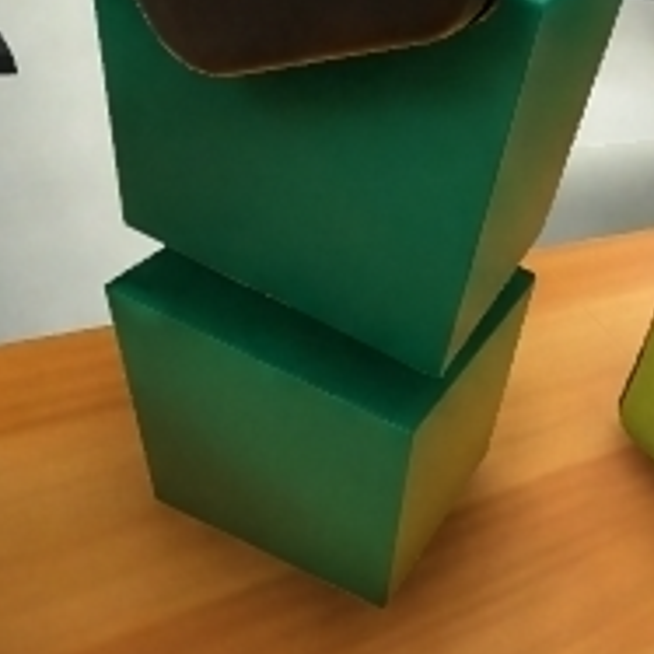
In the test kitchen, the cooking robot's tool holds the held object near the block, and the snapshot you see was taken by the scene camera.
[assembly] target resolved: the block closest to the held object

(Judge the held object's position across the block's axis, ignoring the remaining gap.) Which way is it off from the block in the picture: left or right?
Right
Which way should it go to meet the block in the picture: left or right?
Left
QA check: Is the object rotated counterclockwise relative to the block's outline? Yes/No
Yes
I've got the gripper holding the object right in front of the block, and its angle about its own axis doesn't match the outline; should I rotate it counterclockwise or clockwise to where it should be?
Rotate it 3° clockwise.
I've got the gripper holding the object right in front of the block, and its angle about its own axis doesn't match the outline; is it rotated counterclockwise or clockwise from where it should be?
It's rotated 3° counterclockwise from where it should be.
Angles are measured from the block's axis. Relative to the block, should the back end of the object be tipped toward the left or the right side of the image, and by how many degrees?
Toward the left side, 4 degrees
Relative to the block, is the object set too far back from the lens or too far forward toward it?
Too far back from the lens, 4.2 mm.
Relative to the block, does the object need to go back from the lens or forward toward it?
Forward toward the lens, 4.2 mm.
